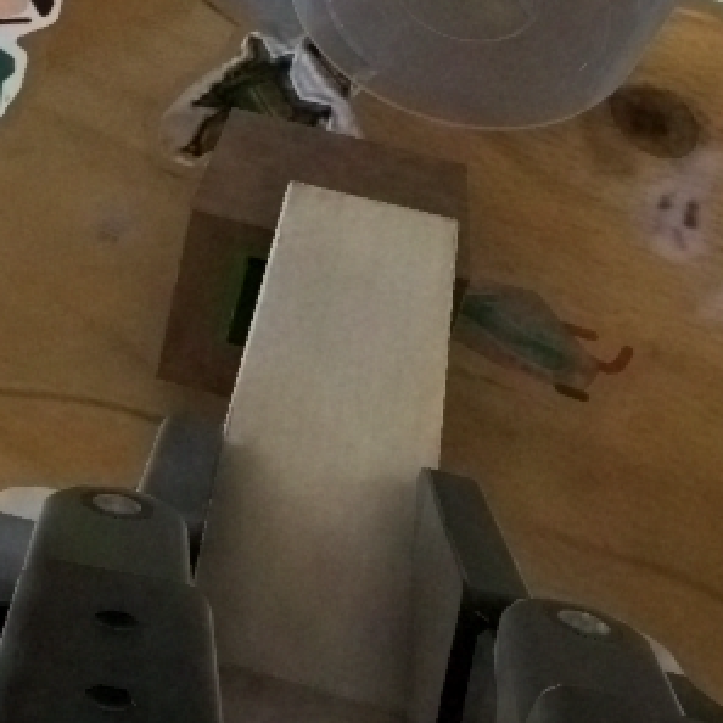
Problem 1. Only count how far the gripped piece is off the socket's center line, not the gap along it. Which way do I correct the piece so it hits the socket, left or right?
left

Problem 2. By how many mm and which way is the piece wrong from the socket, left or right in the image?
4.8 mm right

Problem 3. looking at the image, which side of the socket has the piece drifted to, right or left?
right

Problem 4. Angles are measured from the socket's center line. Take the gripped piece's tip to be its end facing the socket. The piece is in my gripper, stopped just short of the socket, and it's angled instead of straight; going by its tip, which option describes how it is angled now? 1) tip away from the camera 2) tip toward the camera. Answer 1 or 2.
2

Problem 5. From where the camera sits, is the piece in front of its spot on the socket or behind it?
in front

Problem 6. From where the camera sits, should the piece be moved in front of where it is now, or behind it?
behind
